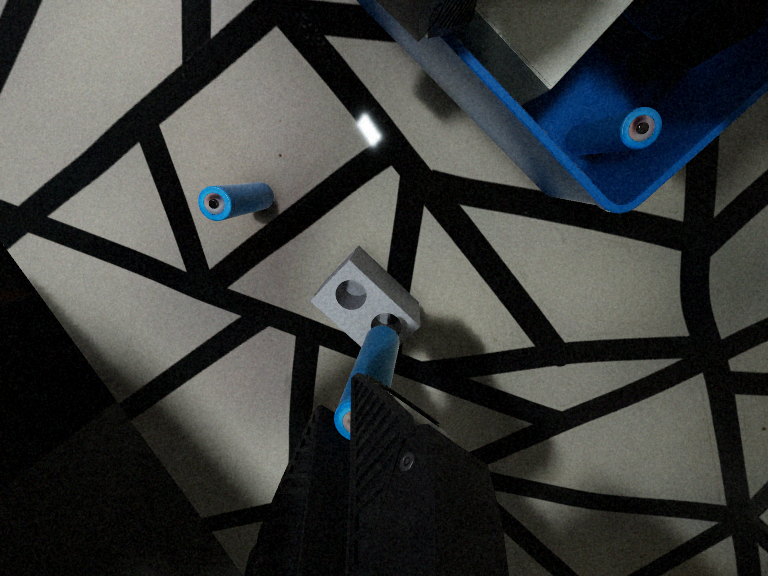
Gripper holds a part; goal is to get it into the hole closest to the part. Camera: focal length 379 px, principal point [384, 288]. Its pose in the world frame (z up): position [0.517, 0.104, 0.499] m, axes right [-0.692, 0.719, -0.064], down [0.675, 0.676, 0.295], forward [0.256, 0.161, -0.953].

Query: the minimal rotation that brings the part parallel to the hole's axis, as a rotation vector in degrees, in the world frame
[-1, -4, 0]
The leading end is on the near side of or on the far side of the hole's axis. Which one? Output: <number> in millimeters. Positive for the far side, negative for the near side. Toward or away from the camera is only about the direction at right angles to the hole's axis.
-7.2
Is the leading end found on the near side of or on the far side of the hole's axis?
Near side
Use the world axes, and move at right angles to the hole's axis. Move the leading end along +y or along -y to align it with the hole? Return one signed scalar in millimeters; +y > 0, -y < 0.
4.9
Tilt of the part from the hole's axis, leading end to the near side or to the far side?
Near side
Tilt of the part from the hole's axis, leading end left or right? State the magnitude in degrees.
4 deg right
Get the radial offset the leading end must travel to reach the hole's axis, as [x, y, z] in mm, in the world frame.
[5.4, 4.9, 0.0]
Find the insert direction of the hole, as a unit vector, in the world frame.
[0.00, 0.00, -1.00]
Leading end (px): [382, 340]
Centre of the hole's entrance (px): [386, 327]
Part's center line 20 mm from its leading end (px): [376, 359]
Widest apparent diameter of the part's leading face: 34 px
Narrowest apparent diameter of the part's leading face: 30 px
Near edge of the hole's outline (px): [388, 313]
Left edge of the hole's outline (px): [370, 324]
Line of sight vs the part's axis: 28 deg
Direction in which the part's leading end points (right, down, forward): [0.13, -0.33, 0.94]
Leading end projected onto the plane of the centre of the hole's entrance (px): [386, 316]
